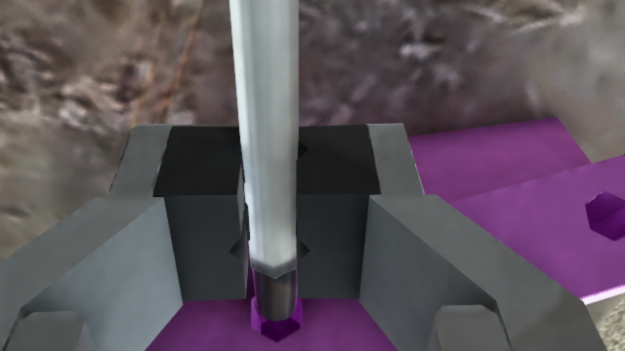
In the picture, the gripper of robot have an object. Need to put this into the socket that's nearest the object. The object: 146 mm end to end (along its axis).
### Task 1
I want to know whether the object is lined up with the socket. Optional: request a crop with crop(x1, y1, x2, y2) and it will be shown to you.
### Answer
crop(180, 141, 390, 351)
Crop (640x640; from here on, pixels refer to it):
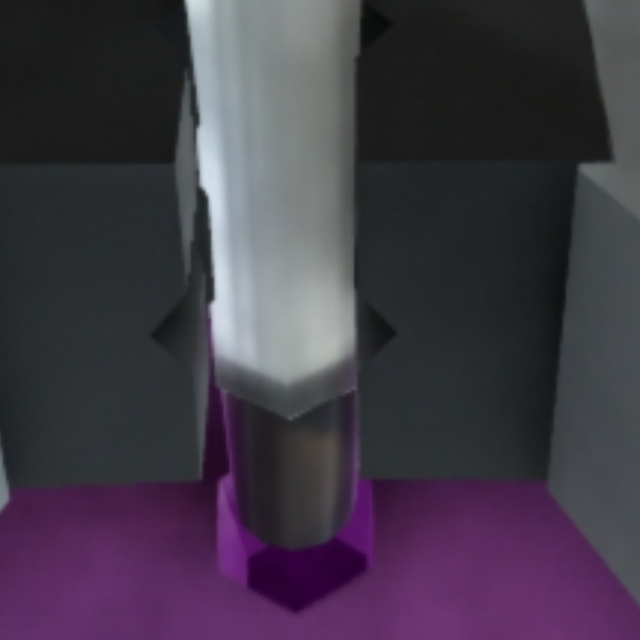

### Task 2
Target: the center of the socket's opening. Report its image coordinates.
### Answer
(295, 522)

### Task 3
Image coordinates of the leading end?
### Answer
(295, 509)

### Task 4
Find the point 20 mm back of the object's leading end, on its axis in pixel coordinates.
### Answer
(286, 257)

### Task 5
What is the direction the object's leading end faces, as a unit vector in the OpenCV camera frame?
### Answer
[-0.02, 0.76, 0.66]

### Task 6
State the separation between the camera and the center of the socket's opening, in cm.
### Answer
10.8 cm

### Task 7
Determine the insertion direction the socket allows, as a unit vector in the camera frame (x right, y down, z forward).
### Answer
[-0.03, 0.38, 0.93]

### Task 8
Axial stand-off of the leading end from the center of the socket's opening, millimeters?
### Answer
Unclear when looking along the axis: about 0 to 10 mm. A side view would help.

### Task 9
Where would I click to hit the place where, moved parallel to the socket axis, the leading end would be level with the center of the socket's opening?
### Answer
(297, 520)

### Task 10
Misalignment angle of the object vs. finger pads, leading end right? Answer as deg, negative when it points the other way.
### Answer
0

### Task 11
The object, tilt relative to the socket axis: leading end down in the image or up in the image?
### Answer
Down
